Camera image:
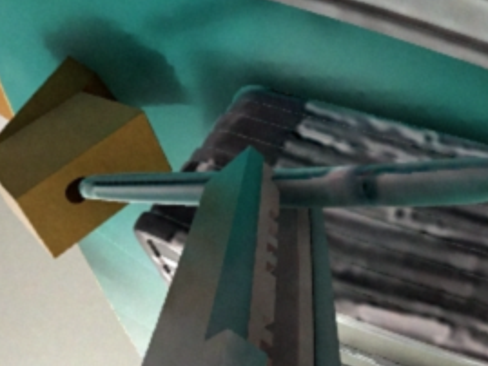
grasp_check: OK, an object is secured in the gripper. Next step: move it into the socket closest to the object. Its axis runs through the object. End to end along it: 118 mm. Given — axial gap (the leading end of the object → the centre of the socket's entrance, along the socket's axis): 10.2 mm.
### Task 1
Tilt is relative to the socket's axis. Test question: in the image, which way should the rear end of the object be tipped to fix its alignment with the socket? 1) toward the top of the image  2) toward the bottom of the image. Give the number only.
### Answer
2

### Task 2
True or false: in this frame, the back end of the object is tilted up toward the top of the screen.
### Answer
True

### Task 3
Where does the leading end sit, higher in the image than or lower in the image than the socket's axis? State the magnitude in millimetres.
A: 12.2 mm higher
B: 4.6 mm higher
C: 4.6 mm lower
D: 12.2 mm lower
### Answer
B

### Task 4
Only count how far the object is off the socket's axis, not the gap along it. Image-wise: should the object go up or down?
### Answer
Down

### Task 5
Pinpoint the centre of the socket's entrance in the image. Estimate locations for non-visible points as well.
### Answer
(78, 190)

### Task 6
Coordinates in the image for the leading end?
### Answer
(86, 185)

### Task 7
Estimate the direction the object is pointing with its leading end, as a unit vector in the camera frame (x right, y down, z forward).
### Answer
[-0.69, 0.15, 0.71]

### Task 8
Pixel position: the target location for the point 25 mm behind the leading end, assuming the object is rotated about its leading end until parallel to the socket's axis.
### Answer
(129, 214)

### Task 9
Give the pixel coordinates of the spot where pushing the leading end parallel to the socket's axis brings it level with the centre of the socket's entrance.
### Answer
(72, 176)
